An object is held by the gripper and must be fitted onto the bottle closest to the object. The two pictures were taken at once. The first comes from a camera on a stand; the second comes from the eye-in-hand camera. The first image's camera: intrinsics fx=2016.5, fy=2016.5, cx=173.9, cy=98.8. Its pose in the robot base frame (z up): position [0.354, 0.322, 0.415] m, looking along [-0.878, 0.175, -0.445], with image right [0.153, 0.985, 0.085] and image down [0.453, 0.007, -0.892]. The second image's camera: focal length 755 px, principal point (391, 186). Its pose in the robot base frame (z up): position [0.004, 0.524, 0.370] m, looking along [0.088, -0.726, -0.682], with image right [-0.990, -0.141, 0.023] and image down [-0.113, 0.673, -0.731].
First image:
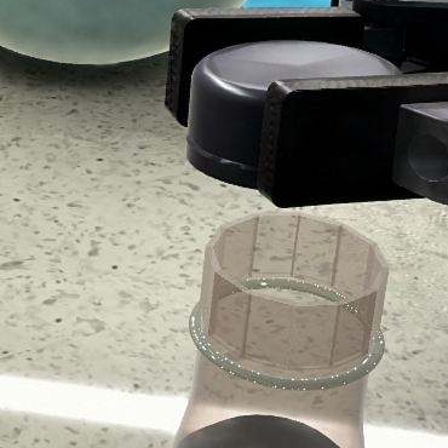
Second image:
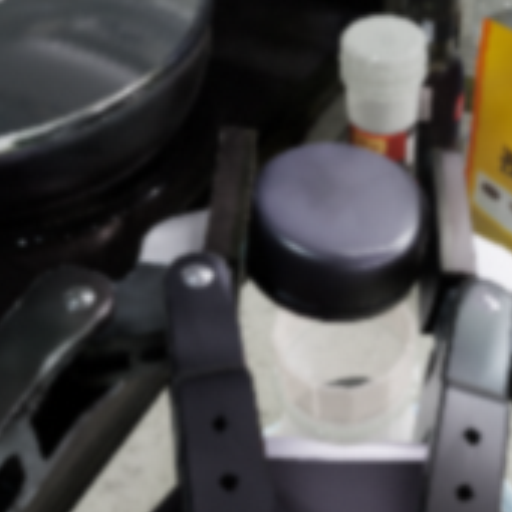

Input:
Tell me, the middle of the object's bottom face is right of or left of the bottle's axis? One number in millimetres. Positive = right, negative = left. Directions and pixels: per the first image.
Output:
-2.8
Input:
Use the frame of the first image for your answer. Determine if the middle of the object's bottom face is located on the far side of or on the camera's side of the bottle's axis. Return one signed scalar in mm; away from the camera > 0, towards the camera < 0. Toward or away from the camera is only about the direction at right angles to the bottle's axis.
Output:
-4.1
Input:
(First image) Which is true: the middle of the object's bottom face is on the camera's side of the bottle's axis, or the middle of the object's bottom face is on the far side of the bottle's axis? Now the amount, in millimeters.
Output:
Camera's side, 4.1 mm
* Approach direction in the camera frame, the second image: [-0.02, 0.73, 0.68]
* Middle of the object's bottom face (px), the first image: (295, 156)
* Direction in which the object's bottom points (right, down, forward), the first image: [-0.02, 0.95, 0.31]
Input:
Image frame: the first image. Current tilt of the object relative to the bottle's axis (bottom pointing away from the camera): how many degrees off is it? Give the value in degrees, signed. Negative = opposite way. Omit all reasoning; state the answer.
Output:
-8
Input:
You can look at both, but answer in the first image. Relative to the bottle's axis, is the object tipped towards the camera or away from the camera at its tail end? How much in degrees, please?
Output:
Away, 8 degrees
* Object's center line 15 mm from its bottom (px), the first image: (298, 80)
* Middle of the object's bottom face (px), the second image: (332, 252)
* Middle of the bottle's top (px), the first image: (297, 257)
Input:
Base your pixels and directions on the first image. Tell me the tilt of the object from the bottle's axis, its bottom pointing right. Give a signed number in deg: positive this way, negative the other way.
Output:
+5
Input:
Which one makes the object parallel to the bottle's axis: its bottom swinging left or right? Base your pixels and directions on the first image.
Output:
Left
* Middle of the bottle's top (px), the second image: (344, 329)
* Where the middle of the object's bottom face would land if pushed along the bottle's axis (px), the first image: (281, 266)
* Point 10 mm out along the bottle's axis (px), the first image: (303, 212)
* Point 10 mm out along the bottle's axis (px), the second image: (344, 304)
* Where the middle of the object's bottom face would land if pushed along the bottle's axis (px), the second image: (335, 315)
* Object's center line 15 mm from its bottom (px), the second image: (341, 205)
